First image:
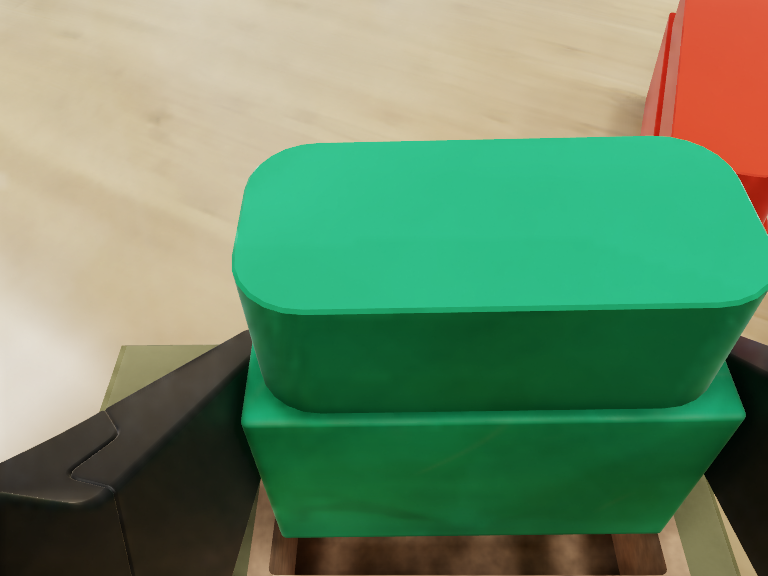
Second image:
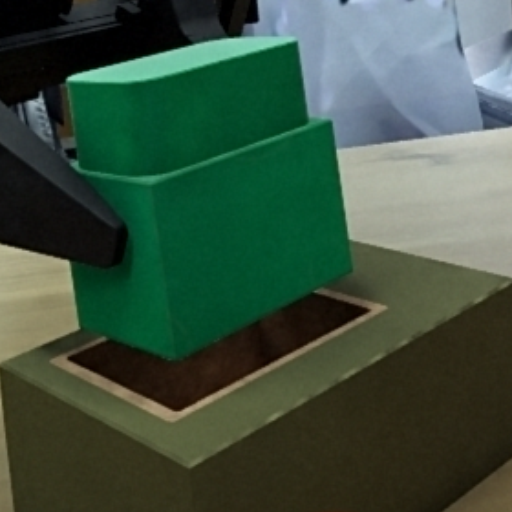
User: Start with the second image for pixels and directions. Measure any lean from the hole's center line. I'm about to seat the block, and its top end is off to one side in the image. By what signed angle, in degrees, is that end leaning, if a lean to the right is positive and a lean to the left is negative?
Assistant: -2°

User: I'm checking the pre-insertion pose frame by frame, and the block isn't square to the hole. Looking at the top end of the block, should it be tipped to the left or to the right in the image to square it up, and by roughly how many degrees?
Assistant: To the right, about 2°

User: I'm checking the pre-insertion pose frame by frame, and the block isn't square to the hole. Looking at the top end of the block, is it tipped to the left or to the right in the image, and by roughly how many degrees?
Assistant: To the left, about 2°

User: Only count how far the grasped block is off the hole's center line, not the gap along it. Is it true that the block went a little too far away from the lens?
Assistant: No

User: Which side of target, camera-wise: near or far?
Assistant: Near.

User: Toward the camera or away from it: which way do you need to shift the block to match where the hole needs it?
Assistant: Away
